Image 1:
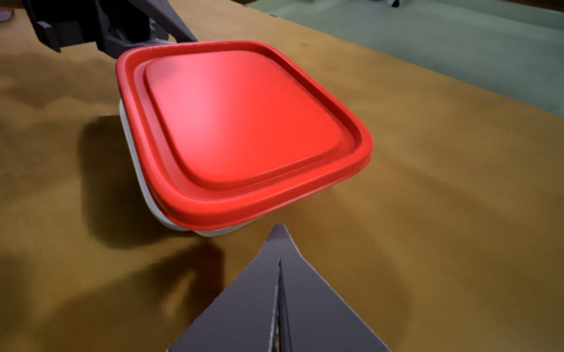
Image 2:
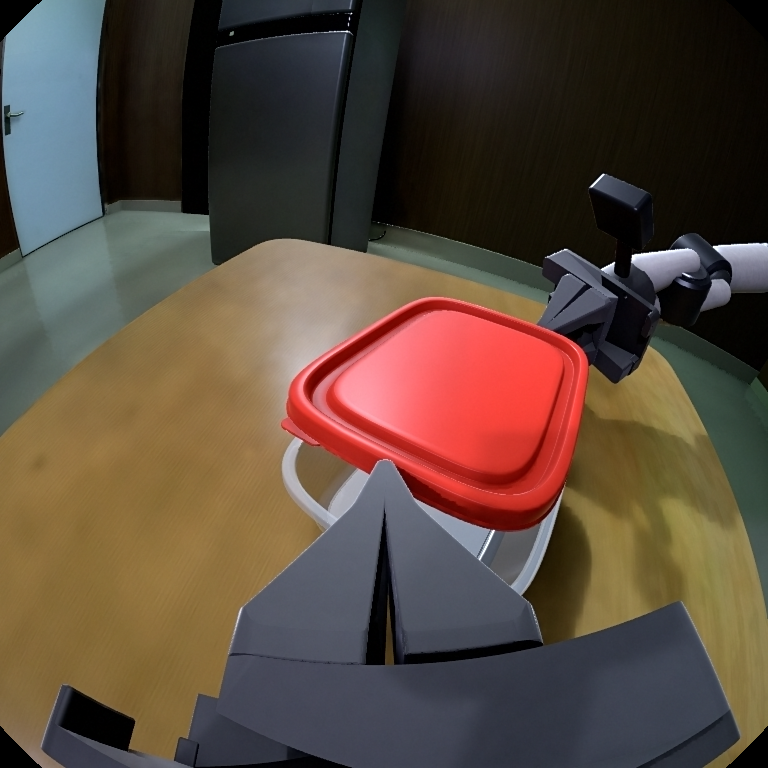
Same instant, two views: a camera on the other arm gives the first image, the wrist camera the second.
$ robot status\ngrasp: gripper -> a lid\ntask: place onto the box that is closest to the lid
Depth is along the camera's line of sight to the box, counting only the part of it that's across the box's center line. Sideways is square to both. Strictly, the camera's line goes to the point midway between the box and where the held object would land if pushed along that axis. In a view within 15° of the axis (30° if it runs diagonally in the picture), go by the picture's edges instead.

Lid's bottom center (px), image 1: (237, 105)
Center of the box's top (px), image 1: (216, 117)
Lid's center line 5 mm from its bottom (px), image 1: (237, 98)
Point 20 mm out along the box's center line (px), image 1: (210, 92)
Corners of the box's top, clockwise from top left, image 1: (110, 90), (245, 56), (350, 152), (156, 247)
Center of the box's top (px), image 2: (459, 432)
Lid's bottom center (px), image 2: (464, 378)
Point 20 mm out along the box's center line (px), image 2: (472, 403)
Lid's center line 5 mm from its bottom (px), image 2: (466, 370)
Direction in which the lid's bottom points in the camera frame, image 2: [-0.06, 0.81, 0.58]
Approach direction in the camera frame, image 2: [-0.16, 0.75, 0.65]
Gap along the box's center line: 17 mm
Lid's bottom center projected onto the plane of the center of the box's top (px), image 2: (454, 403)
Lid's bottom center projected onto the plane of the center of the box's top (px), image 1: (240, 126)

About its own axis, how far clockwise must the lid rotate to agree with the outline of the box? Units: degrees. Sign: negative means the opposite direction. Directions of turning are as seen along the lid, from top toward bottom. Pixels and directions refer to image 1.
-1

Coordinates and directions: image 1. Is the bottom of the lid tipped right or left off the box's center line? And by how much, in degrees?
Left, 8 degrees

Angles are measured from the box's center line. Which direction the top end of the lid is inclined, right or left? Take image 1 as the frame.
It is inclined to the right.

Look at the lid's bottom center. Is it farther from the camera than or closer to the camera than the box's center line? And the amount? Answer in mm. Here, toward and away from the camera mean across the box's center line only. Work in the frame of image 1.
Closer, 14 mm

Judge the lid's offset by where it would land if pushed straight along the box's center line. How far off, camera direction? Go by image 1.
14 mm too close to the camera.

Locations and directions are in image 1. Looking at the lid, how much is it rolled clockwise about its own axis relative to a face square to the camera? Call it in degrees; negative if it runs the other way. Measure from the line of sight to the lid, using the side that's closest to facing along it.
-23

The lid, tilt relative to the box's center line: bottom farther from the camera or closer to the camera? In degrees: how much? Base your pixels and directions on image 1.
0 degrees

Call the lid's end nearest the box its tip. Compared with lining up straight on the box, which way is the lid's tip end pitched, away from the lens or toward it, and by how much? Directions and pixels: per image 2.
Toward the lens, 3°

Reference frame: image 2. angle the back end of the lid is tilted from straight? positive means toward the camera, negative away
-3°
